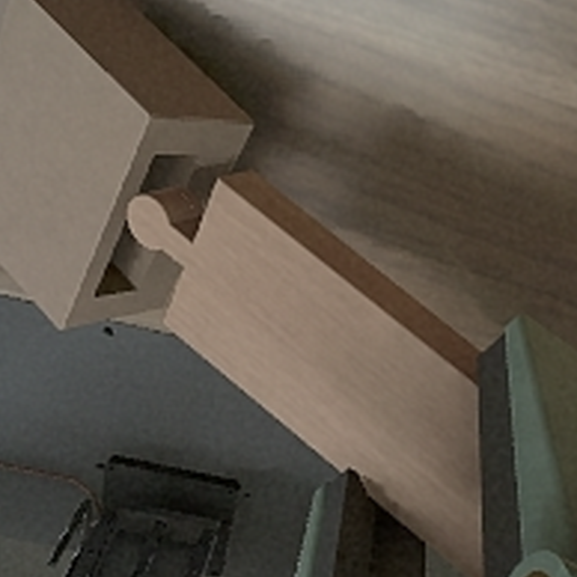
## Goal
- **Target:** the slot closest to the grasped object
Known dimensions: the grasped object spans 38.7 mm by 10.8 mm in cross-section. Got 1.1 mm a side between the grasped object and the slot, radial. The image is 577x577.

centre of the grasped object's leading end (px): (147, 201)
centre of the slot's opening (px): (145, 228)
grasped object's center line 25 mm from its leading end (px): (234, 272)
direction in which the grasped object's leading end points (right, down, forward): [-0.78, -0.62, 0.10]
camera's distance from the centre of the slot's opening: 18.3 cm
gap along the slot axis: 2.7 mm
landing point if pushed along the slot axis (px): (139, 193)
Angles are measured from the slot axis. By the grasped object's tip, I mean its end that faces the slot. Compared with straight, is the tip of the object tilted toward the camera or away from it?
The tip is tilted 3.5° toward the camera.
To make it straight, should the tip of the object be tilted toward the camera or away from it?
The tip should be tilted 3.5° away from the camera.
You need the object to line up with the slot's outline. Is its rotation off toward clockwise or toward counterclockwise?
It's off toward counterclockwise.
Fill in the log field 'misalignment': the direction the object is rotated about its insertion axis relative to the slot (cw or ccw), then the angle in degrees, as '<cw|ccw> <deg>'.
ccw 4.4
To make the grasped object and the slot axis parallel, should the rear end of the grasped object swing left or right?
left
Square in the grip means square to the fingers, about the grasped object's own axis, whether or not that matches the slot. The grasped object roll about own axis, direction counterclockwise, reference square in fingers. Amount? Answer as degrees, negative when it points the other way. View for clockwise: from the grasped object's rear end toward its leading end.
+2.3
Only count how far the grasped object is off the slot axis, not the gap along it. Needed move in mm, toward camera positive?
-11.1 mm
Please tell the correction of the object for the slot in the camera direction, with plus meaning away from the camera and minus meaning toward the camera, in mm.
+11.1 mm
